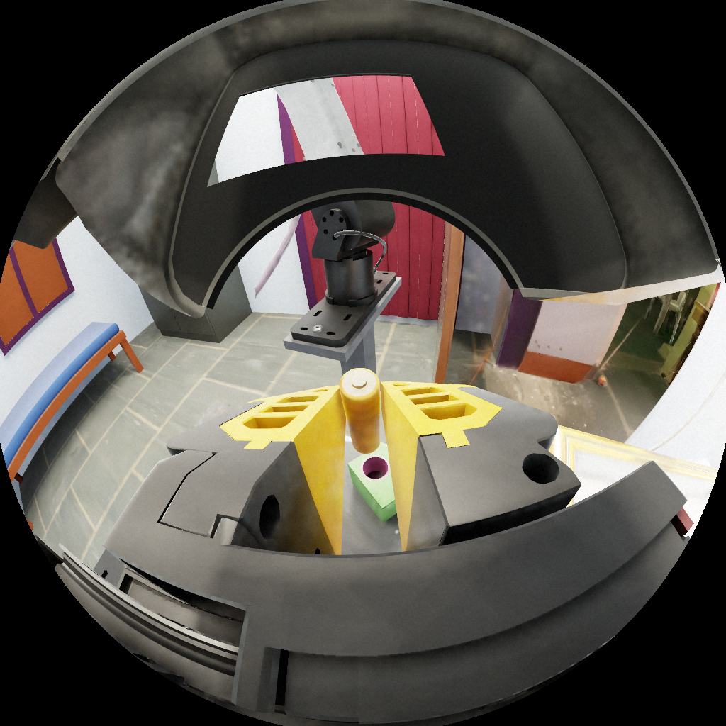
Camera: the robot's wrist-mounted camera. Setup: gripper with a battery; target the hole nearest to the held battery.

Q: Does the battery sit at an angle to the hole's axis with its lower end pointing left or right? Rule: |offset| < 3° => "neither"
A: neither
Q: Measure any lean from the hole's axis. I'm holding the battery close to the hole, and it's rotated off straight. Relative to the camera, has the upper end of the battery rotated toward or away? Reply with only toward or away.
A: toward
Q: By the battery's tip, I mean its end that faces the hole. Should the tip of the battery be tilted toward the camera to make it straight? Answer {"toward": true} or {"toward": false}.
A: {"toward": true}
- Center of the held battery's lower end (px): (366, 441)
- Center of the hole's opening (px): (375, 467)
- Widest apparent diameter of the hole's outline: 25 px
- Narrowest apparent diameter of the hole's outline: 22 px
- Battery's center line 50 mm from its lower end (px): (358, 380)
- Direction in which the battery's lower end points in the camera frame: [0.06, 0.67, 0.74]
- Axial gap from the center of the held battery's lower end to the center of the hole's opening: 30 mm
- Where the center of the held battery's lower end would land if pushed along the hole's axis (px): (369, 467)
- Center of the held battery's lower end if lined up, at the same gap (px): (373, 441)
